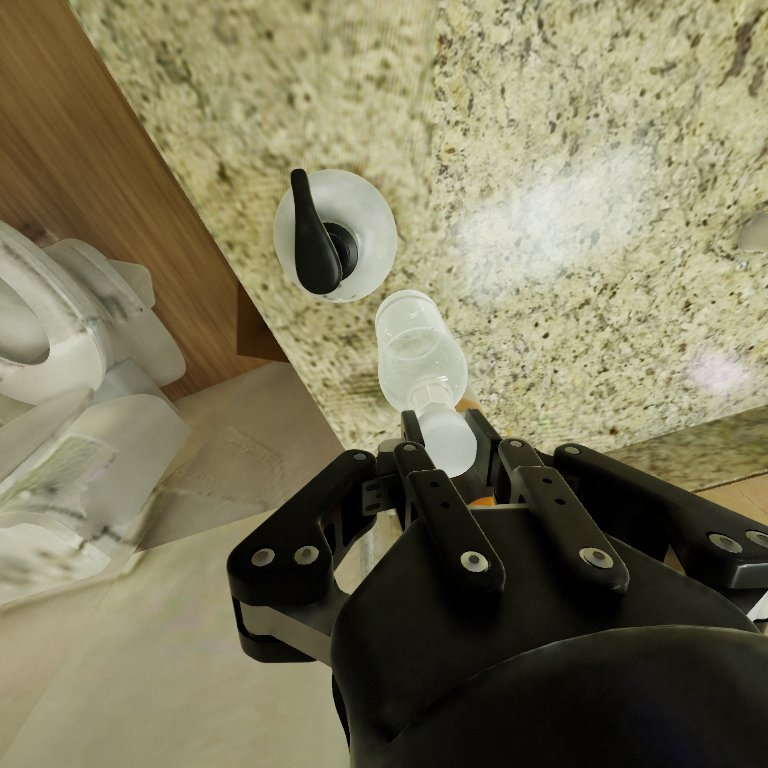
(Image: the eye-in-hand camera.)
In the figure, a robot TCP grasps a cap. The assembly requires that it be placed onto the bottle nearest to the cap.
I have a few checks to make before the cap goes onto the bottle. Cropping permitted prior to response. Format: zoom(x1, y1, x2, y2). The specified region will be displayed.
zoom(390, 380, 510, 500)
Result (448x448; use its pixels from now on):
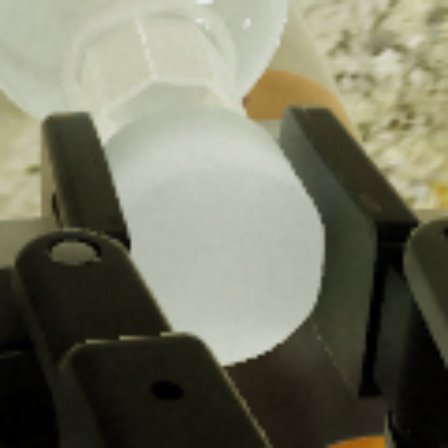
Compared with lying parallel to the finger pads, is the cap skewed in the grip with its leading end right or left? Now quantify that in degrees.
left, 0.4°
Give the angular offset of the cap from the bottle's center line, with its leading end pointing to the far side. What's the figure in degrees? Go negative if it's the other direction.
12.1
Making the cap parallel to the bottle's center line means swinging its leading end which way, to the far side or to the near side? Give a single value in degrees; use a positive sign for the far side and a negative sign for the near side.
-12.1
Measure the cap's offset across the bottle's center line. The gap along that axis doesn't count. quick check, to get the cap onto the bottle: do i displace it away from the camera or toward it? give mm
away from the camera, 1.8 mm
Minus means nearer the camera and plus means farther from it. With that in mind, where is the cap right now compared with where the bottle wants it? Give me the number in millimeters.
-1.8 mm
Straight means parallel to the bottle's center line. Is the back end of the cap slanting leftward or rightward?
It slants rightward.
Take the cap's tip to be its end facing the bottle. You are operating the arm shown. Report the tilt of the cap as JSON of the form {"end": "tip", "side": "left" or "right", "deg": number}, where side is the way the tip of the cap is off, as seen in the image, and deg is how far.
{"end": "tip", "side": "left", "deg": 3.6}
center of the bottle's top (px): (168, 138)
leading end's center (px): (185, 201)
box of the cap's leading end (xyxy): [80, 102, 291, 294]
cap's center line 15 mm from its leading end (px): (209, 256)
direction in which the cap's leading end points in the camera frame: [-0.04, -0.32, 0.95]
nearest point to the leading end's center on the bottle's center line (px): (190, 210)
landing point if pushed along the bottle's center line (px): (164, 129)
